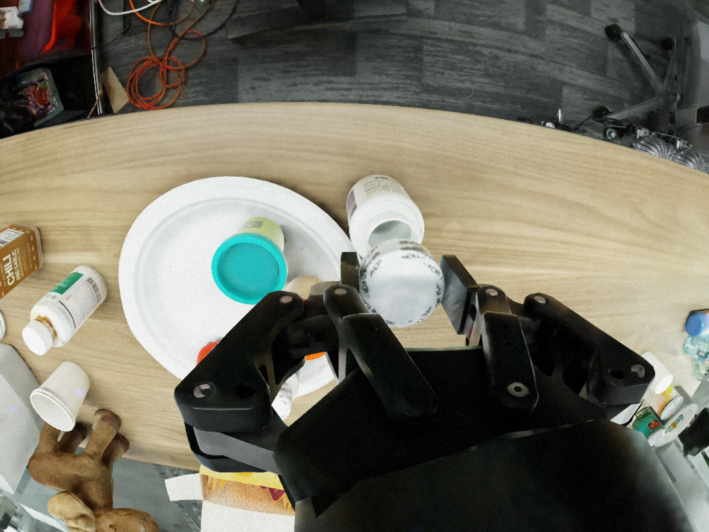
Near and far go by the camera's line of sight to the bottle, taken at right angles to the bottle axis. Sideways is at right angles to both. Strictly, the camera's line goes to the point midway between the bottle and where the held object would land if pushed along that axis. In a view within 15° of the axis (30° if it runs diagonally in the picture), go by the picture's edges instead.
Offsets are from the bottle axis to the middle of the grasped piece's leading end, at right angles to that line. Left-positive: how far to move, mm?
-3.6 mm
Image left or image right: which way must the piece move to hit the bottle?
Image right
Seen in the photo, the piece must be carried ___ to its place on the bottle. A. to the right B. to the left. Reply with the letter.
A
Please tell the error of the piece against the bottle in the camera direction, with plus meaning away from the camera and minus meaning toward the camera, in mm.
+1.6 mm
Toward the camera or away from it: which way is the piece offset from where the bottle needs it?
Away
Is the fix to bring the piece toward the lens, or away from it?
Toward the lens, 1.6 mm.
